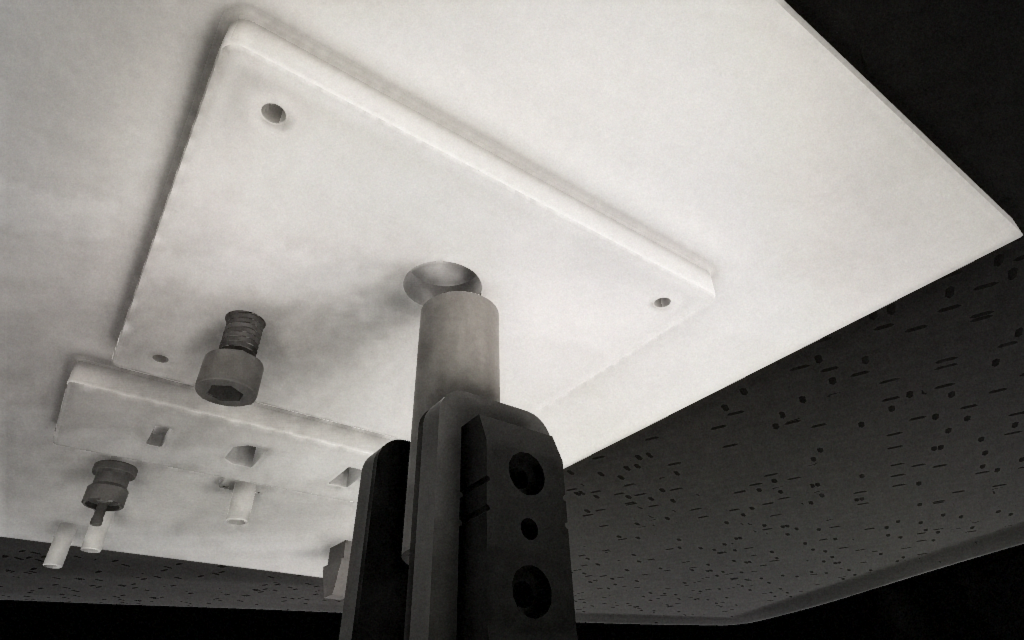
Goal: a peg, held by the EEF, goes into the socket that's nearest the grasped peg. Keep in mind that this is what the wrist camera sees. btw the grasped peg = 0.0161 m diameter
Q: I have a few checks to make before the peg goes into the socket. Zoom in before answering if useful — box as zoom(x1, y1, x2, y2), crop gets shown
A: zoom(330, 200, 580, 450)
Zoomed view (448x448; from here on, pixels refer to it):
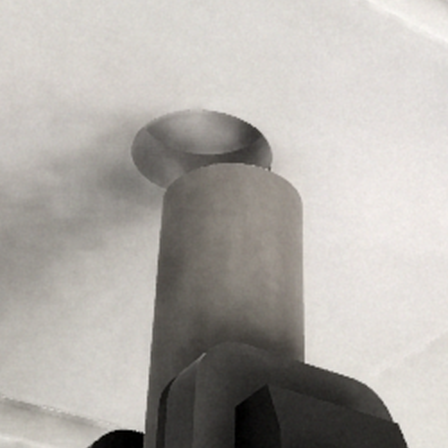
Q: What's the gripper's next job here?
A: Shift the peg 4.0 mm to the left and 5.1 mm away from the viewer. Then slide it straight in.
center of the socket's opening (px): (201, 156)
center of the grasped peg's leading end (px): (232, 203)
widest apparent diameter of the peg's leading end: 139 px
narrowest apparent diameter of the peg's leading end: 82 px
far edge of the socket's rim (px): (200, 197)
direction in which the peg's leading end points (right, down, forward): [-0.02, -0.81, 0.58]
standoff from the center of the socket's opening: 10.6 mm
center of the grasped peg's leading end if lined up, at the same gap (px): (197, 226)
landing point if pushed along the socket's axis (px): (235, 132)
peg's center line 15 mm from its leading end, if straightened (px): (228, 316)
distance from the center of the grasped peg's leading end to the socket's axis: 6.4 mm
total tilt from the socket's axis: 0°
